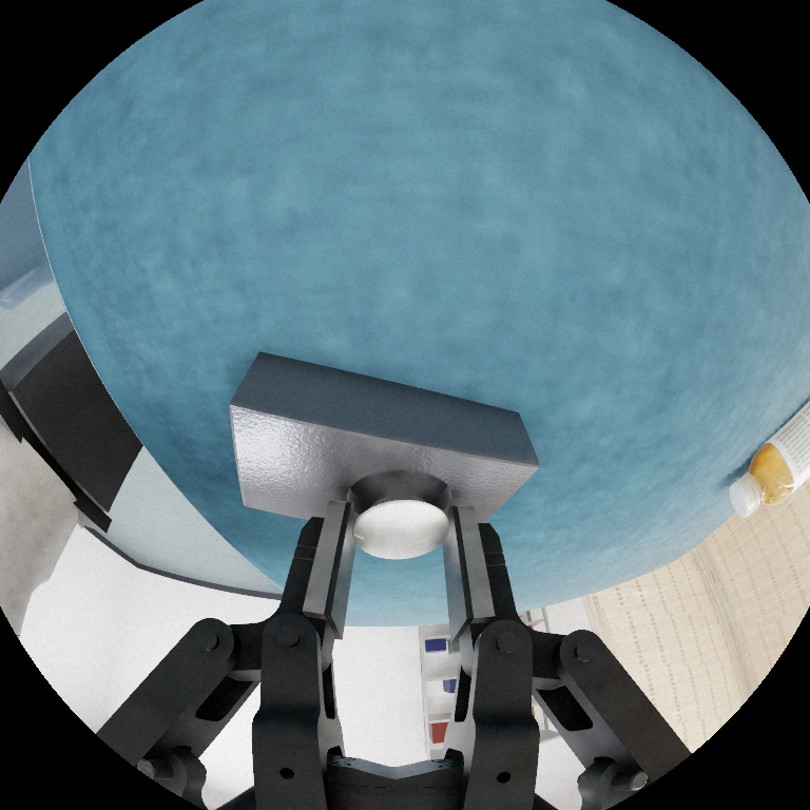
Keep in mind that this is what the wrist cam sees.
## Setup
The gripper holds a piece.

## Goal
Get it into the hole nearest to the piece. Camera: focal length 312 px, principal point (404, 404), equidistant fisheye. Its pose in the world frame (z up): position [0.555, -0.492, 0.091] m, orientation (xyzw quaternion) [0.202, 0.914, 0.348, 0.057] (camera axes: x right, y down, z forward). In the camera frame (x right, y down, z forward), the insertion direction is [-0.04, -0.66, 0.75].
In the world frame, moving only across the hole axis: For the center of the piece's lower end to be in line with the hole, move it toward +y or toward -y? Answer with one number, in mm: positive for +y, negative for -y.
-0.5

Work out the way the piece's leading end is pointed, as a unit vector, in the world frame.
[0.12, 0.15, -0.98]

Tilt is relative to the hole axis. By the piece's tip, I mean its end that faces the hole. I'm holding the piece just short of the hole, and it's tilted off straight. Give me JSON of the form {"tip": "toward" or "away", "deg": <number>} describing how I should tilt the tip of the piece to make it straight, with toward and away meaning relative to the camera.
{"tip": "toward", "deg": 11}

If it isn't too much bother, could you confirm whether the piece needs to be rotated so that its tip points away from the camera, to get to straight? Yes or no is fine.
No

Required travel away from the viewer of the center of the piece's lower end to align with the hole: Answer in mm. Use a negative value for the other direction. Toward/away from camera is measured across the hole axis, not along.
-0.6
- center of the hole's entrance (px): (399, 500)
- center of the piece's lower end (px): (399, 514)
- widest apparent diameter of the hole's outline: 104 px
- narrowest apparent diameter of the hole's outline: 54 px
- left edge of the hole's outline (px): (347, 501)
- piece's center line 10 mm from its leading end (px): (402, 540)
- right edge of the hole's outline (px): (450, 498)
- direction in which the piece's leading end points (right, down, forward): [-0.09, -0.51, 0.86]
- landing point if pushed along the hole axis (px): (399, 501)
